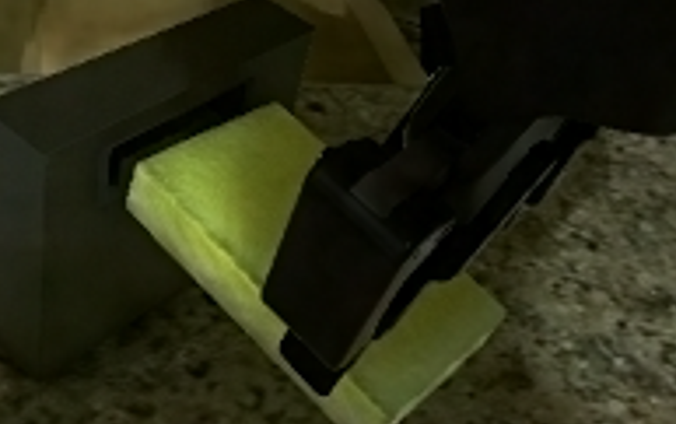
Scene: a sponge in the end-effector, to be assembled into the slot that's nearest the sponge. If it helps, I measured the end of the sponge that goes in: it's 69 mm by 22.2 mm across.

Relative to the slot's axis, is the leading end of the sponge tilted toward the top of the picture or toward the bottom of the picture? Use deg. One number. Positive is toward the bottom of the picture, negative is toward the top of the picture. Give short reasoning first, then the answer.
Leading end at [201, 148]
50 mm back along its center line: [299, 242]
If it were straight, that would be at [309, 225]
The difference has a component of 20.0 px toward the bottom of the picture
At about 2.97 px/mm, that's 20.0 / 2.97 = 6.7 mm
Its back end leans asin(6.7 / 50) = 8° that way, so its leading end points toward the top of the picture
=> -8
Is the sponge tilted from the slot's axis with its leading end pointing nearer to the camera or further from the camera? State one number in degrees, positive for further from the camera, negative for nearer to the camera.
-4
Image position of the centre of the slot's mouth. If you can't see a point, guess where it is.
[180, 138]
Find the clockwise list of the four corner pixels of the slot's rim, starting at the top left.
[110, 148], [247, 80], [238, 129], [106, 200]
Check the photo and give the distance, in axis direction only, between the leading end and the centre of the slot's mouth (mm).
14.9 mm
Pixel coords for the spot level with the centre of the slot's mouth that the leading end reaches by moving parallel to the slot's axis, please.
[171, 127]
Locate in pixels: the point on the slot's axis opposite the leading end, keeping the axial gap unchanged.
[209, 158]
